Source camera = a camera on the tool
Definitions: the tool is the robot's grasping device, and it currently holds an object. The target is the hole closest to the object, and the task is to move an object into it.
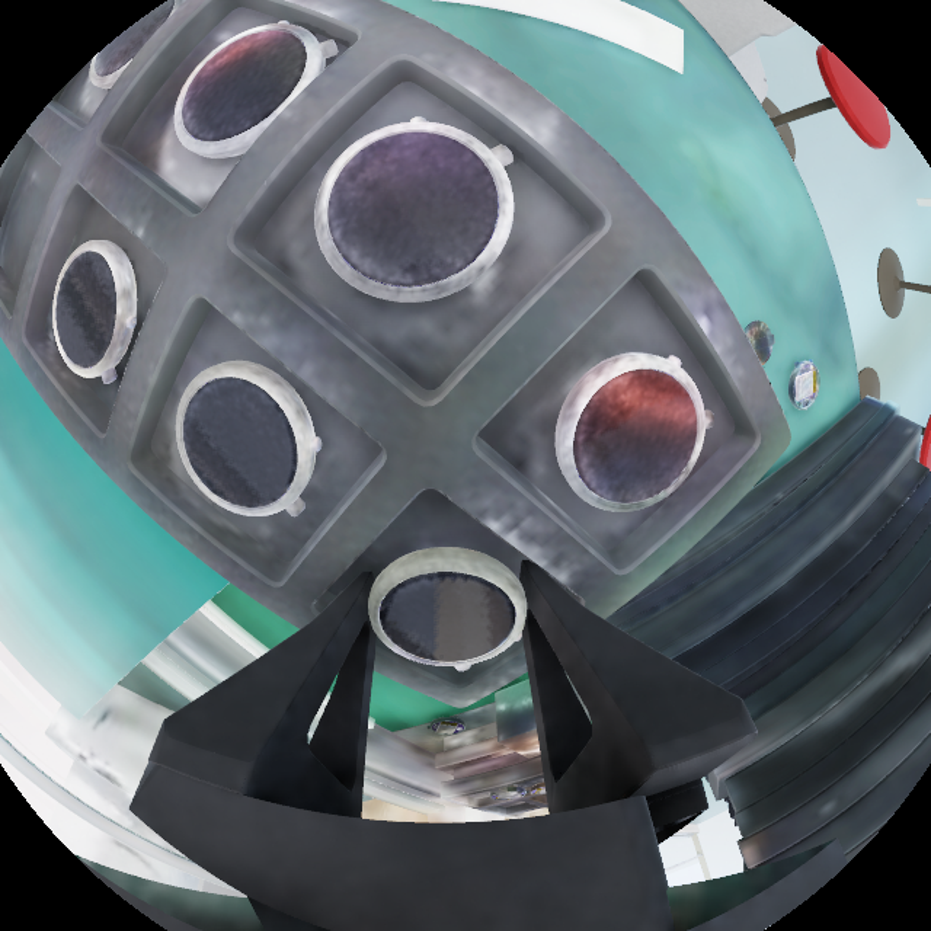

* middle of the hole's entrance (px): (446, 613)
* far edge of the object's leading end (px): (447, 649)
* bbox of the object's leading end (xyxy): [372, 543, 523, 649]
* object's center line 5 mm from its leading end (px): (447, 615)
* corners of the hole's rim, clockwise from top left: (428, 482), (589, 603), (458, 690), (307, 609)
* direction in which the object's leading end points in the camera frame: [-0.03, -0.41, 0.91]
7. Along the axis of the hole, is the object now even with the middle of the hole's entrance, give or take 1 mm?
yes
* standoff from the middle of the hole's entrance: 0.8 mm
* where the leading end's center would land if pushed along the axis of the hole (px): (447, 601)
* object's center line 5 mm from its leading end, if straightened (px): (447, 615)
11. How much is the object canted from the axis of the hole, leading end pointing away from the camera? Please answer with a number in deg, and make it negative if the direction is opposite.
0
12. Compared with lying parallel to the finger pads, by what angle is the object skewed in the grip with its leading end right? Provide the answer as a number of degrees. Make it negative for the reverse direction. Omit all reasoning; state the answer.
1
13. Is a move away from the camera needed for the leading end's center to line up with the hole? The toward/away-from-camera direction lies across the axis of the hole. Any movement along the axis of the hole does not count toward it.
yes
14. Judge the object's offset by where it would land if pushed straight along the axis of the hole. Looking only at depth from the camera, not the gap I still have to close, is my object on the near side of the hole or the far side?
It's on the near side.
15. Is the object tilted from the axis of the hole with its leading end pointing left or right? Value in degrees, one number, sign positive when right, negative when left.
1
